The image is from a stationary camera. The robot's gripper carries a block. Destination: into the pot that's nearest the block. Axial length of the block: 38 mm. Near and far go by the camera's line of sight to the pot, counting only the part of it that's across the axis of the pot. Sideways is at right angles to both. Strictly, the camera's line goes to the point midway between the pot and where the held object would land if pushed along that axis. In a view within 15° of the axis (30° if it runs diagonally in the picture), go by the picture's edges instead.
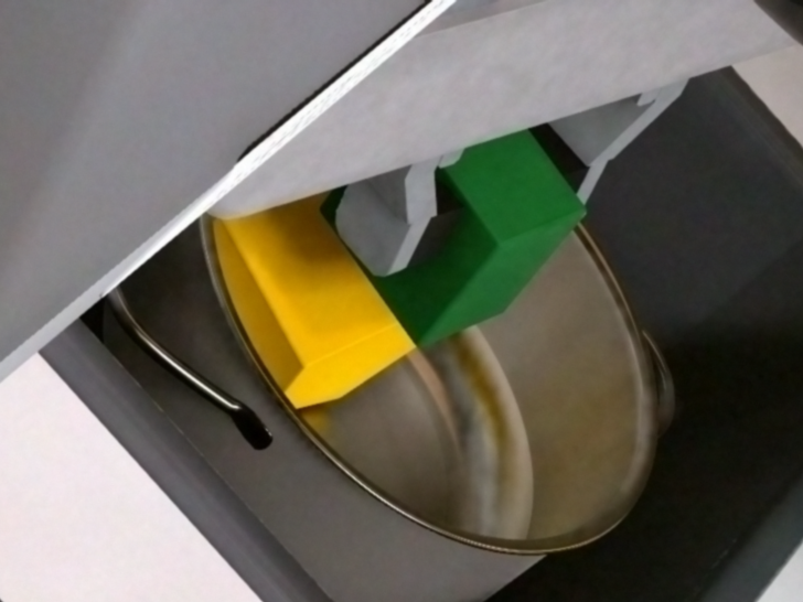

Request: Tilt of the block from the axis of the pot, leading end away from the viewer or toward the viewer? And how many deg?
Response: Away, 8°
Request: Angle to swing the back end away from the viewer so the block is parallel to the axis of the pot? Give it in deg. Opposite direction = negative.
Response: 8
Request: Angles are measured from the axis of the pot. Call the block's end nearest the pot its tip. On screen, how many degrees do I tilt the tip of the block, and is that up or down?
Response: 7°, up
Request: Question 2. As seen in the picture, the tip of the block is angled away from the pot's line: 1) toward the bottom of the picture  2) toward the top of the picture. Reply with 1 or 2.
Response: 1
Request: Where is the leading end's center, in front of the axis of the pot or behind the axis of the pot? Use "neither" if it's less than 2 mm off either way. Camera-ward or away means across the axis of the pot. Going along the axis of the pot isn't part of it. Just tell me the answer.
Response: In front
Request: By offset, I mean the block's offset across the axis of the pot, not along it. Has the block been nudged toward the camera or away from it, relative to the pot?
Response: Toward it
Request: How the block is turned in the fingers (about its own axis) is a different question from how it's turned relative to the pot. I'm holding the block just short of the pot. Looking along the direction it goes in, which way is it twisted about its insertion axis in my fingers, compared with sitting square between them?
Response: Counterclockwise
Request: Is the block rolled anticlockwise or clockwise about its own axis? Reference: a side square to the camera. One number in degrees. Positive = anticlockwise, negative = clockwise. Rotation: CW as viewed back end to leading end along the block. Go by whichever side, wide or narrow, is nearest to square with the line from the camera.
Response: -22
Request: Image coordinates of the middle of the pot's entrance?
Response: [437, 300]
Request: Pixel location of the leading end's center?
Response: [410, 261]
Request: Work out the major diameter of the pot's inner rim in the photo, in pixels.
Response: 540 px
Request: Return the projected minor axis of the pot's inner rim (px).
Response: 330 px
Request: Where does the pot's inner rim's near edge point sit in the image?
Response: [304, 416]
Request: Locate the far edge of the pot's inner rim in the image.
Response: [555, 197]
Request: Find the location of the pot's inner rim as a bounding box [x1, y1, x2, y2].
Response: [214, 74, 646, 539]
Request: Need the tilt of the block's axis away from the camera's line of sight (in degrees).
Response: 45°
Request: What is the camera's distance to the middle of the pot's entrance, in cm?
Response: 79.2 cm
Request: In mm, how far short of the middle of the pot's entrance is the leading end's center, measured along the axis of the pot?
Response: 12 mm
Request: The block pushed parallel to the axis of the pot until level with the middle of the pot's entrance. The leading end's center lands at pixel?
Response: [376, 291]
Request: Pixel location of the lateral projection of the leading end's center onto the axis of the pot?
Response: [471, 270]
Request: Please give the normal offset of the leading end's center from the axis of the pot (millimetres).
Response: 17 mm
